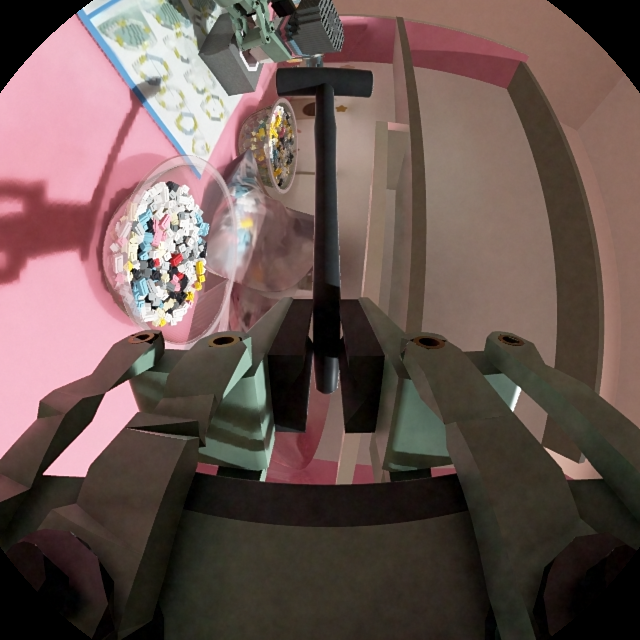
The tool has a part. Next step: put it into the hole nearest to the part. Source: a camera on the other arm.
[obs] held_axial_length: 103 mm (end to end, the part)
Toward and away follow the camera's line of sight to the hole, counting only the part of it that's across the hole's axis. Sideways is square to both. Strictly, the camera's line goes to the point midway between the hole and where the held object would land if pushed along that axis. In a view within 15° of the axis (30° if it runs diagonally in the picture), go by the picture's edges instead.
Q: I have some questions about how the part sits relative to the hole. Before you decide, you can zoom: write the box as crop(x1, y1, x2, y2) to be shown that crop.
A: crop(230, 0, 400, 170)
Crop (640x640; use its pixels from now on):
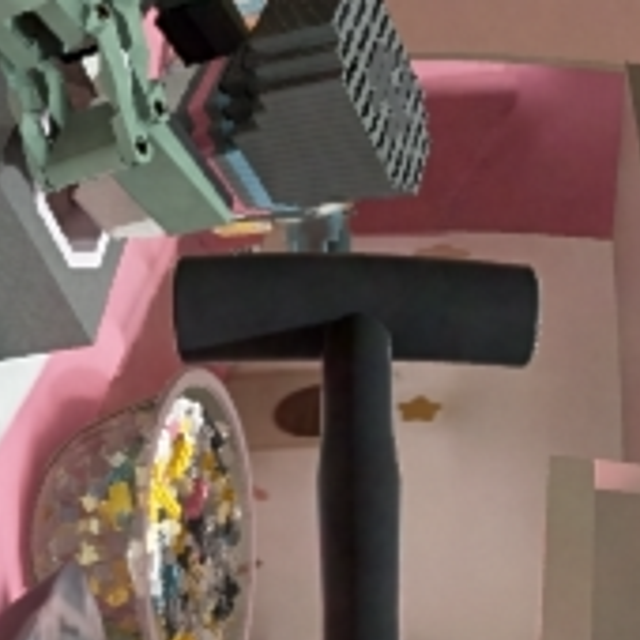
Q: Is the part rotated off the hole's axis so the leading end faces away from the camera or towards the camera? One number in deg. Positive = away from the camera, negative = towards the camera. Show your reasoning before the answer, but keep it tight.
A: If it were straight, the part would be seen about 70° from end-on
It's seen about 60° from end-on
Its back end leans 70 - 60 = 10° towards the camera, so its leading end points away from the camera
=> +10
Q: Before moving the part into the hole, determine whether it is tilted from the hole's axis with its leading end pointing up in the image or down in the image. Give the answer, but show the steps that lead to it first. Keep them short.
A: Leading end at (113, 169)
50 mm back along its center line: (242, 136)
If it were straight, that would be at (254, 151)
The difference has a component of 16.2 px up in the image
At about 2.52 px/mm, that's 16.2 / 2.52 = 6.4 mm
Its back end leans asin(6.4 / 50) = 7° that way, so its leading end points down in the image
=> down
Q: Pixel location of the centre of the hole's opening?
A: (79, 174)
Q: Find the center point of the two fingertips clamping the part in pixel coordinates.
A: (234, 166)
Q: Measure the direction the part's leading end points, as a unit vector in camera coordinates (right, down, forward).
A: [-0.92, -0.21, 0.32]
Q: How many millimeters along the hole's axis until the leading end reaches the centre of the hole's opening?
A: 12.3 mm
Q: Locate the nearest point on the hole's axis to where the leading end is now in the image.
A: (112, 168)
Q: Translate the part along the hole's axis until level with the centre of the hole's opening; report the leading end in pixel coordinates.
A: (81, 175)
